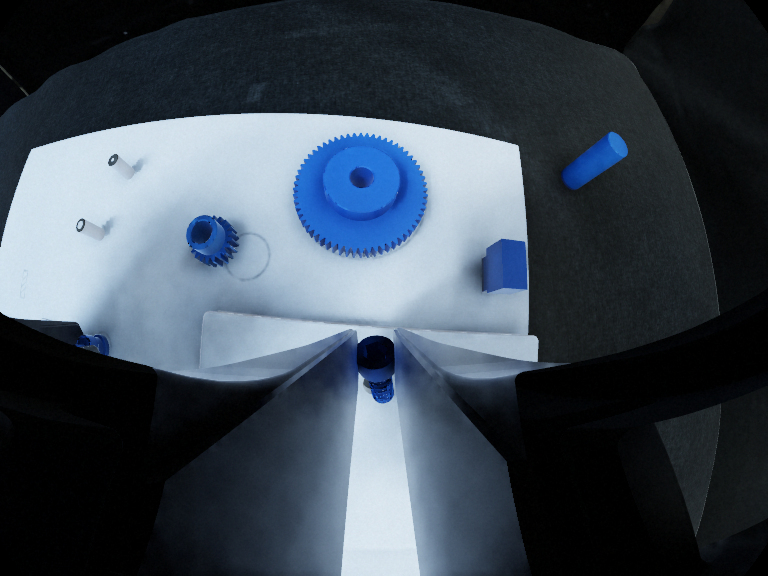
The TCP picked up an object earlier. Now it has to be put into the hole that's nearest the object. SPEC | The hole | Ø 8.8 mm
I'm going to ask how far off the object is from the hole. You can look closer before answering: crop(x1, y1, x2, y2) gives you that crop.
crop(320, 330, 440, 450)
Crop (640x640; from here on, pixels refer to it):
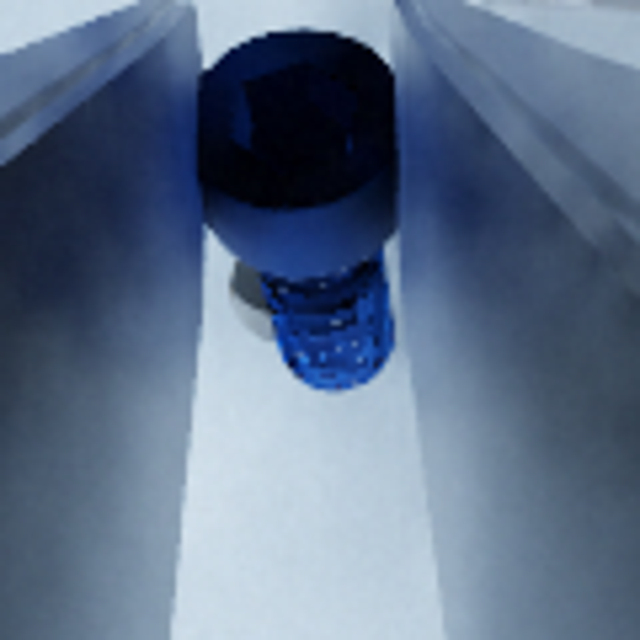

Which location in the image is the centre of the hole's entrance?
(290,286)

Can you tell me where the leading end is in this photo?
(336,339)

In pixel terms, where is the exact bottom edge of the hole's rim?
(291,344)

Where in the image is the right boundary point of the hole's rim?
(350,285)

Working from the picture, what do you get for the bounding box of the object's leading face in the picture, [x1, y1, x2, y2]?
[277, 288, 395, 391]

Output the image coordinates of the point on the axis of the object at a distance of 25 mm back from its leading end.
(299,146)

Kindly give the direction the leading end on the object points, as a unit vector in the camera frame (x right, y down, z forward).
[0.08, 0.72, 0.69]

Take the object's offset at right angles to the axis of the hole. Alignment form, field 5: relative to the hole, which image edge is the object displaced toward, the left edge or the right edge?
Right edge

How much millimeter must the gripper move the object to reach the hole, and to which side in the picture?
2.4 mm to the left

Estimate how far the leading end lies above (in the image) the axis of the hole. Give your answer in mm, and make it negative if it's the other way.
-2.4

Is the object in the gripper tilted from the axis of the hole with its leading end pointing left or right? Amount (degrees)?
right, 10°

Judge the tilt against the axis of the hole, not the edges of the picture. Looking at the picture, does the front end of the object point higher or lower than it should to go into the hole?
lower

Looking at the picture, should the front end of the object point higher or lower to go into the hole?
higher
